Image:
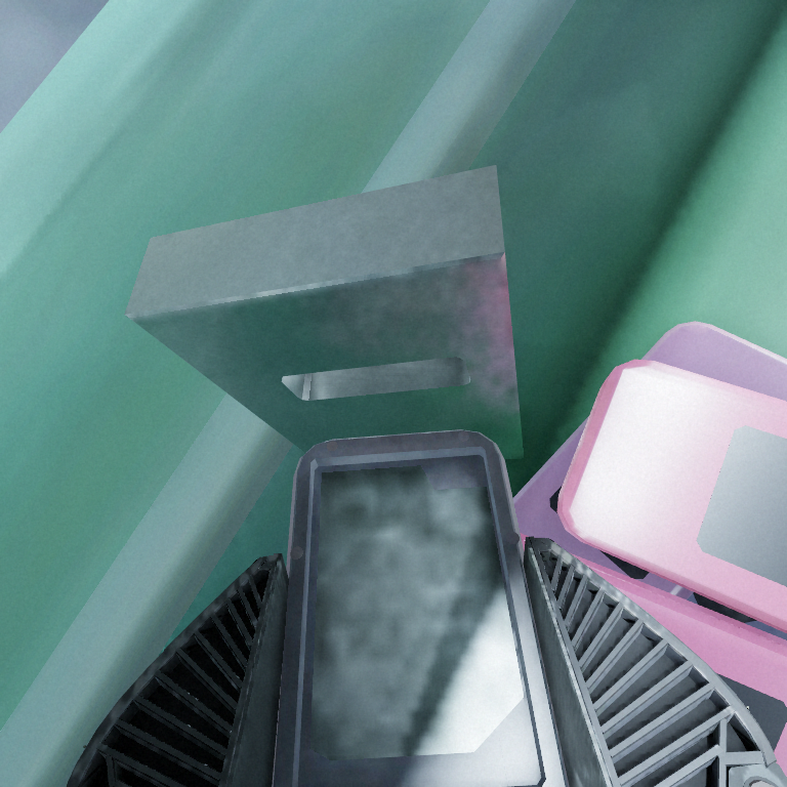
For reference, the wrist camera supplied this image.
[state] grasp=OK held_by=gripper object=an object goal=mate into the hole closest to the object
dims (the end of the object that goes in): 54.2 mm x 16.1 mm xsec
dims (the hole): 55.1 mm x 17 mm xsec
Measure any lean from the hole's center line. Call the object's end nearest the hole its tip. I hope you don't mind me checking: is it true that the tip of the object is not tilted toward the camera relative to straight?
Yes
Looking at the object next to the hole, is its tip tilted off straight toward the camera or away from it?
Its tip is tilted off away from the camera.
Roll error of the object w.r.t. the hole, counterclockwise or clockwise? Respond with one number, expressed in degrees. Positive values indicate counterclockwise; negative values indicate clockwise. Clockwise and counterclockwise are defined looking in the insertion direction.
-12
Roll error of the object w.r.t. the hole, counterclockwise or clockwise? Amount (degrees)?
clockwise, 12°
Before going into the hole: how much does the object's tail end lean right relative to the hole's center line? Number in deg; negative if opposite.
4
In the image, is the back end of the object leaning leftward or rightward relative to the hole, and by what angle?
Rightward, 4°
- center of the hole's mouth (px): [374, 380]
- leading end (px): [397, 443]
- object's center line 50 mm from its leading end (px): [410, 646]
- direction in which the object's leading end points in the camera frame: [-0.05, -0.81, 0.58]
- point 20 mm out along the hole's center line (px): [371, 444]
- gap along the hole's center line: 19.5 mm
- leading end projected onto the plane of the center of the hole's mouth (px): [399, 381]
